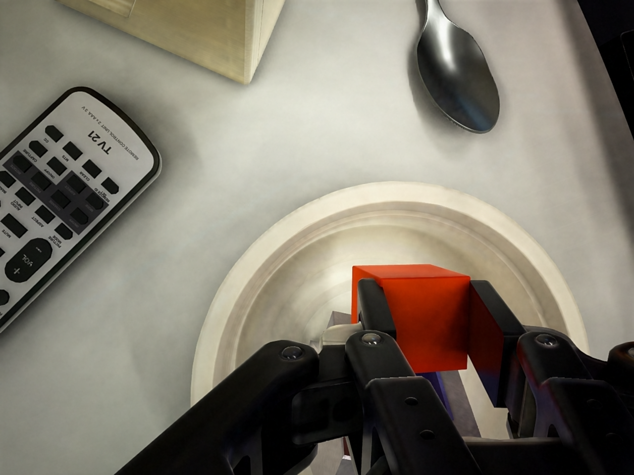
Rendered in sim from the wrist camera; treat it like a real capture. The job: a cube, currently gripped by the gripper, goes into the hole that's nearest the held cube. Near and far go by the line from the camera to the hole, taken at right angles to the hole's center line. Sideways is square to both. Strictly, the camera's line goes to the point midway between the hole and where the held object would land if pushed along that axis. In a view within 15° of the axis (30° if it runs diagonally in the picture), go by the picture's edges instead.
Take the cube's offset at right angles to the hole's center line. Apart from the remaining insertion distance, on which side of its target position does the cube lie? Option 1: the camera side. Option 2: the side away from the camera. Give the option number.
1

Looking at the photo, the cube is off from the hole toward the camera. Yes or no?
Yes

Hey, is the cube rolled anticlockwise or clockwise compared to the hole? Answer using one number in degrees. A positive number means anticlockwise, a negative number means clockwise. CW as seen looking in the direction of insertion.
9

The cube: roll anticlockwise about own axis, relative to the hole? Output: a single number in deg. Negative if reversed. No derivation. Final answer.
9

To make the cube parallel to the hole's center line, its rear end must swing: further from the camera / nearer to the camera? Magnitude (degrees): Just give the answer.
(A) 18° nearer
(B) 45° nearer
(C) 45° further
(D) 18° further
A

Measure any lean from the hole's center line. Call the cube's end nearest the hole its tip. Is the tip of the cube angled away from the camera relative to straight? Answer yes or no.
no

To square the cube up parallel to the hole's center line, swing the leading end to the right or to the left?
left

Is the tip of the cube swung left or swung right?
It's swung right.

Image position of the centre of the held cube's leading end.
(405, 359)

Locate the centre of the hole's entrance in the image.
(399, 376)

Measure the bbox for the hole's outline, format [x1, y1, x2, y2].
[354, 339, 449, 416]

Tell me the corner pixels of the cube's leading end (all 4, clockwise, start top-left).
(349, 350), (427, 345), (468, 369), (378, 376)

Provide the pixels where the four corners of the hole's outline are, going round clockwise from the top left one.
(354, 339), (430, 355), (449, 416), (361, 400)

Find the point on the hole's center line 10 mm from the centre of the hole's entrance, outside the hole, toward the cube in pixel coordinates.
(408, 354)

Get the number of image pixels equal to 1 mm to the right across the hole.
2.9

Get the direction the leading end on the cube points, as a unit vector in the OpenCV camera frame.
[0.00, 1.00, 0.06]

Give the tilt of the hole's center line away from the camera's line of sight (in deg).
52°

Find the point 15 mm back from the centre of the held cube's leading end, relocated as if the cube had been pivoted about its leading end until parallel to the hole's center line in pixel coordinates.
(421, 323)

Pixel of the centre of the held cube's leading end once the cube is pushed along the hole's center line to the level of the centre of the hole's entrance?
(392, 388)
